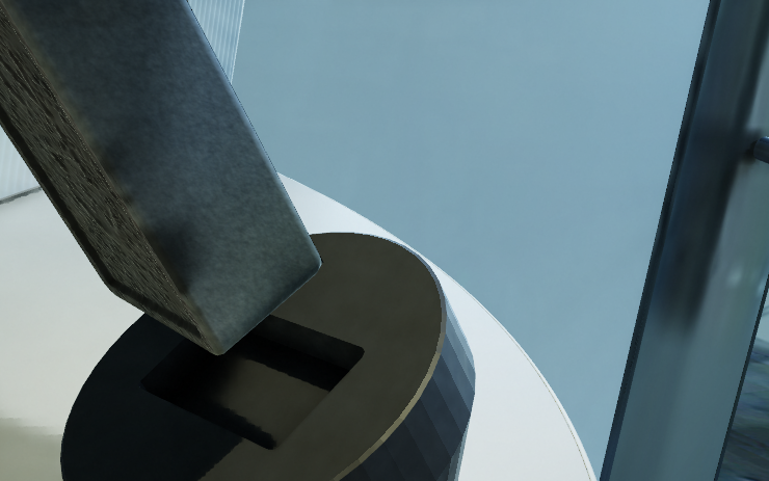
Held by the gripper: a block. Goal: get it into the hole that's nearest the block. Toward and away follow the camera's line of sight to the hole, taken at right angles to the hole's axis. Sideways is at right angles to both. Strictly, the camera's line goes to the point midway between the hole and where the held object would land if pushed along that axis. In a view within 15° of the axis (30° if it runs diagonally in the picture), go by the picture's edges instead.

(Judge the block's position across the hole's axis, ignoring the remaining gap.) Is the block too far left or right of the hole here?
right
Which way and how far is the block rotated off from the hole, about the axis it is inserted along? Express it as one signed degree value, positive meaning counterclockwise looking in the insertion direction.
-5.7°
